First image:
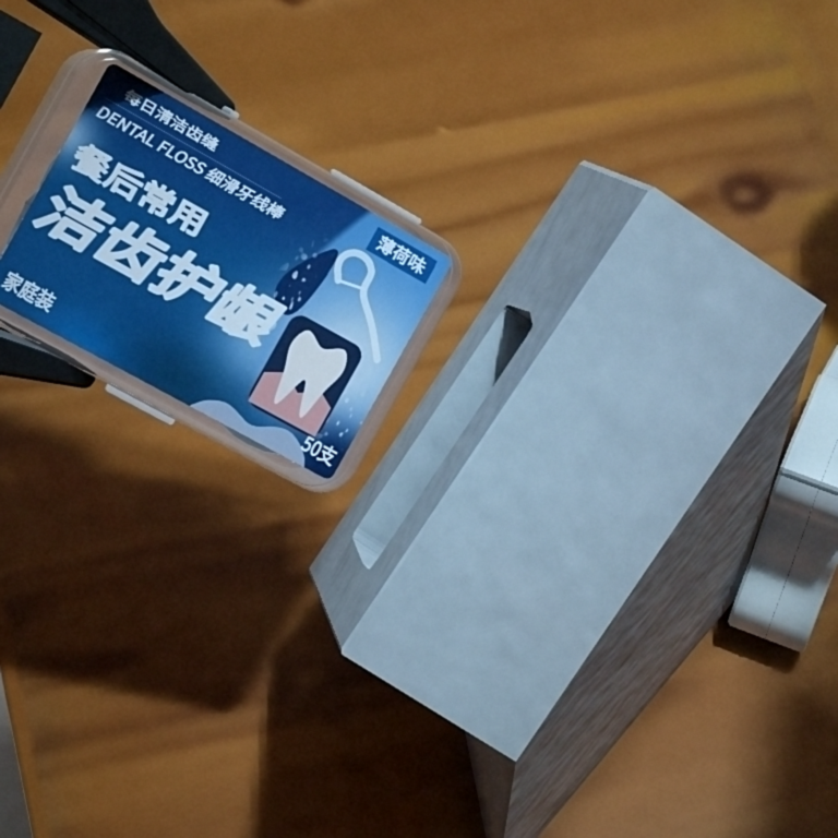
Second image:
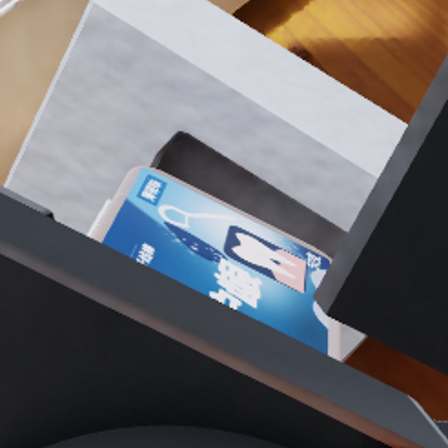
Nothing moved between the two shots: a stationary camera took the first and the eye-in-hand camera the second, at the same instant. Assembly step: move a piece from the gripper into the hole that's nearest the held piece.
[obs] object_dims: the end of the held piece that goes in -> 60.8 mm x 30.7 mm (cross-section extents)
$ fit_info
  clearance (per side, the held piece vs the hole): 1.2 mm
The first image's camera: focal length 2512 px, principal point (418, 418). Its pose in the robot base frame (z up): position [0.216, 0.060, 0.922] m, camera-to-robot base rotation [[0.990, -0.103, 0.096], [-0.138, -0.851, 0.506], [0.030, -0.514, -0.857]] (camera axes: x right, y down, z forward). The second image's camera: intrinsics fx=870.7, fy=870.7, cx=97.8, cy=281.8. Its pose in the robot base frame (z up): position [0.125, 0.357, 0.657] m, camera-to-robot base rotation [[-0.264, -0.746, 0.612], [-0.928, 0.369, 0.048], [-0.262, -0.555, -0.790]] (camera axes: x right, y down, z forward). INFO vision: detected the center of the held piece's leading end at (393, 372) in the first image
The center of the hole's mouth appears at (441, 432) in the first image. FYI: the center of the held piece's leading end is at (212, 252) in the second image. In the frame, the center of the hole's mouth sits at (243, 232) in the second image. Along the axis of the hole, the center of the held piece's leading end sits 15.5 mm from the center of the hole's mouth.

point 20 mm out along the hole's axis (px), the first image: (363, 381)
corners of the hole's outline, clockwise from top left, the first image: (510, 298), (537, 319), (367, 573), (350, 537)
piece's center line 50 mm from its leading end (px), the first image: (188, 260)
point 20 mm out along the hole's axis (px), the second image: (227, 268)
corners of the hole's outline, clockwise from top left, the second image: (174, 124), (377, 250), (307, 331), (120, 215)
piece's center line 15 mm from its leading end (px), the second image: (205, 279)
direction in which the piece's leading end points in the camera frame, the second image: [0.23, -0.48, 0.85]
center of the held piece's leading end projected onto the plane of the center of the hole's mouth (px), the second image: (225, 225)
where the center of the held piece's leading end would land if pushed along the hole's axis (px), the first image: (453, 411)
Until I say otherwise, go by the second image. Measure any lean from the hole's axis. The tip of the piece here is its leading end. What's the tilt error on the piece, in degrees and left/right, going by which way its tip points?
5° left
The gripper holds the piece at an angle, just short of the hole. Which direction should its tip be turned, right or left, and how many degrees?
Right, 5 degrees
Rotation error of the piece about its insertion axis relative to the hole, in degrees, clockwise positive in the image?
-4
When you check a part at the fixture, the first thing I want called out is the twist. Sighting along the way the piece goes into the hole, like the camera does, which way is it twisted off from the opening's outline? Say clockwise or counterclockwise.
counterclockwise
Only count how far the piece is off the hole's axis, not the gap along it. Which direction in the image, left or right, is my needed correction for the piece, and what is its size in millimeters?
Right, 5.2 mm
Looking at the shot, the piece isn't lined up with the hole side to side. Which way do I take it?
Right
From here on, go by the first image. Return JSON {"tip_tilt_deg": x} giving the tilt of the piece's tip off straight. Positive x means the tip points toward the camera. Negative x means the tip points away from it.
{"tip_tilt_deg": -6}
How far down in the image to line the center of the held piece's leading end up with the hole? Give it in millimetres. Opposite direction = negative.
5.2
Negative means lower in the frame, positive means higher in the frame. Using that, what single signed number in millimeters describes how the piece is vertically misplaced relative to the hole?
+5.2 mm
